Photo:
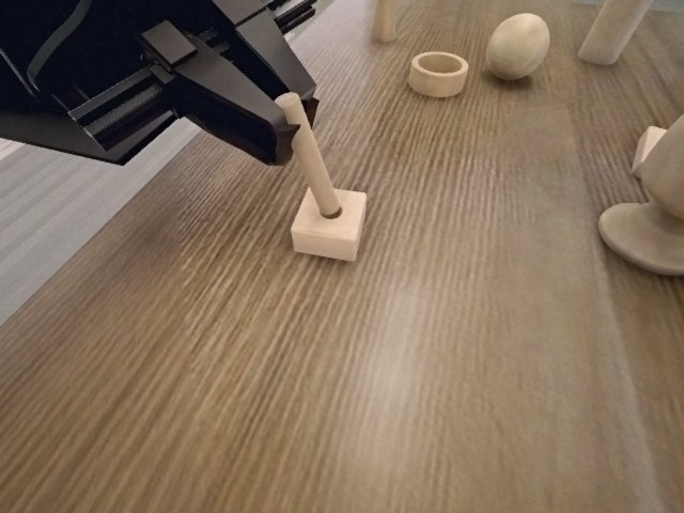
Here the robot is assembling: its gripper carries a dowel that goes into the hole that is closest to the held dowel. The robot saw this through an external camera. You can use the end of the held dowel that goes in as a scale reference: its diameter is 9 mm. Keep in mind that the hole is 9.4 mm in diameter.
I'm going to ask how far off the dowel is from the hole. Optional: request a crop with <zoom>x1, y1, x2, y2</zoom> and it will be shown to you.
<zoom>260, 110, 370, 220</zoom>
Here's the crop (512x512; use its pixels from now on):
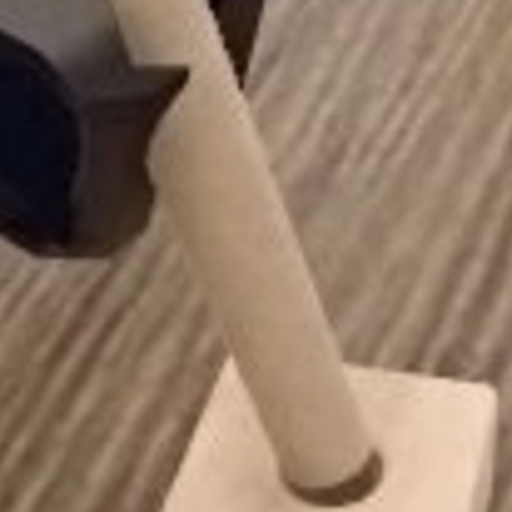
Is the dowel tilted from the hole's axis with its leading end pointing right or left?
Right
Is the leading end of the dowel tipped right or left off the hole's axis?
Right
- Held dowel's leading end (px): (326, 455)
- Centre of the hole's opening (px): (331, 465)
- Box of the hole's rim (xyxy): [280, 429, 383, 503]
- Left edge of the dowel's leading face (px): (281, 465)
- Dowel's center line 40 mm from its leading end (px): (177, 72)
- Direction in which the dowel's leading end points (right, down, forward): [0.25, 0.60, 0.76]
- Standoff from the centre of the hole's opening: 2.1 mm
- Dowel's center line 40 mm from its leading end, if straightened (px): (312, 61)
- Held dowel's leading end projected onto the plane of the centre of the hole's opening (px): (327, 471)
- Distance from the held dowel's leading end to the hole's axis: 0.8 mm
